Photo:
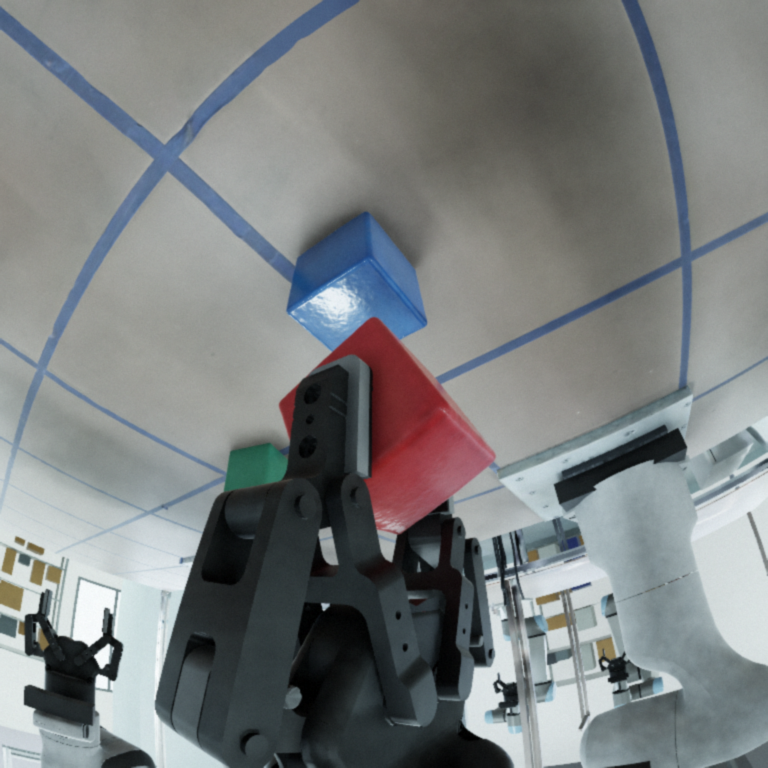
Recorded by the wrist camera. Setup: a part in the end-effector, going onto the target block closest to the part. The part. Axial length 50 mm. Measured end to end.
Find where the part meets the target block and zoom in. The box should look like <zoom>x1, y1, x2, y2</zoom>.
<zoom>110, 170, 480, 540</zoom>
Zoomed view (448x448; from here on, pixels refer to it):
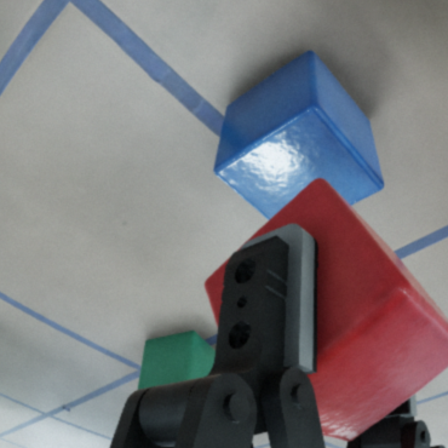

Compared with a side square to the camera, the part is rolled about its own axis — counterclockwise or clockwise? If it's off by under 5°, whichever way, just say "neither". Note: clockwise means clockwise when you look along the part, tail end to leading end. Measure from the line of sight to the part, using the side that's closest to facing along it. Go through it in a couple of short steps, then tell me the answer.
Across its leading end, its midline runs from x=250, y=310 to x=358, y=215
Square to the camera, that would run from x=240, y=301 to x=366, y=227
So it's rolled about 15° counterclockwise
=> counterclockwise

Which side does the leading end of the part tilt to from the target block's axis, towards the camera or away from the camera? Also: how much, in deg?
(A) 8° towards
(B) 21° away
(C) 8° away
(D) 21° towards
C

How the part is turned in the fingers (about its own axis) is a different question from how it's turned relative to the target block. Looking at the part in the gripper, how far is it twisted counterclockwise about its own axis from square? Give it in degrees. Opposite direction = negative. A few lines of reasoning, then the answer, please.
Across its leading end, its midline runs from x=250, y=310 to x=358, y=215
Square in the fingers, that would run from x=251, y=311 to x=358, y=214
So it's rolled about 1° clockwise
=> -1

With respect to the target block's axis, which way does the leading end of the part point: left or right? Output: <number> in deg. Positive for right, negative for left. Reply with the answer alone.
-20

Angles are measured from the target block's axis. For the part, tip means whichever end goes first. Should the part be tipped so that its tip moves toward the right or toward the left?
Its tip should move toward the right.

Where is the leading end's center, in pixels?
x=303, y=264

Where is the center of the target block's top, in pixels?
x=300, y=181

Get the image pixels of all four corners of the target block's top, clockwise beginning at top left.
x=211, y=174, x=315, y=105, x=386, y=189, x=289, y=240

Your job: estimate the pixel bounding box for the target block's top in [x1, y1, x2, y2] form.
[211, 105, 386, 240]

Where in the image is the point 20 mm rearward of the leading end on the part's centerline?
x=327, y=306

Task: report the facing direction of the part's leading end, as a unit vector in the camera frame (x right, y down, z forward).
[-0.41, -0.61, 0.67]

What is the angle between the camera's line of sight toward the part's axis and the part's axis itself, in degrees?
46

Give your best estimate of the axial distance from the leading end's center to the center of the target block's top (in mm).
41.4

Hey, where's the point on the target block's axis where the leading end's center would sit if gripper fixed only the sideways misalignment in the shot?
x=303, y=263

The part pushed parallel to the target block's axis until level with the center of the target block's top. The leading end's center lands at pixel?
x=300, y=181

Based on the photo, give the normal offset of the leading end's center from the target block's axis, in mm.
0.3
